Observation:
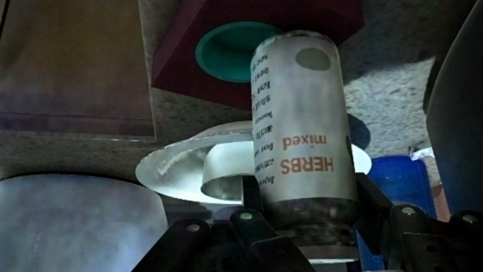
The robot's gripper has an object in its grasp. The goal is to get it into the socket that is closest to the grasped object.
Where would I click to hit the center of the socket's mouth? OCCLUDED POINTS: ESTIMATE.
(244, 55)

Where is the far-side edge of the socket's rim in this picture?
(248, 79)

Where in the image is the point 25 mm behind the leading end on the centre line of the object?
(296, 96)

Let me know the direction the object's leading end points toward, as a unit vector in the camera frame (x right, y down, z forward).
[-0.02, -0.94, 0.34]

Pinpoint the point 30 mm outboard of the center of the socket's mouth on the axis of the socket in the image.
(246, 105)

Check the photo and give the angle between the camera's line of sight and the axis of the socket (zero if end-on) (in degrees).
54

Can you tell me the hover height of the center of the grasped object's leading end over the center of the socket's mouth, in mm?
2.1

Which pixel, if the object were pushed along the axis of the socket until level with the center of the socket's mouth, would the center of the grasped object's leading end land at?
(292, 51)

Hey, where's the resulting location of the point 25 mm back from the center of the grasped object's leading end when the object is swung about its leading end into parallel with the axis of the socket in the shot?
(297, 96)

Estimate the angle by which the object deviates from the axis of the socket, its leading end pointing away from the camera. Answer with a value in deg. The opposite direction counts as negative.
-1

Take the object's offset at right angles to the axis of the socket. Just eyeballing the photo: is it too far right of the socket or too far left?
It's too far right.
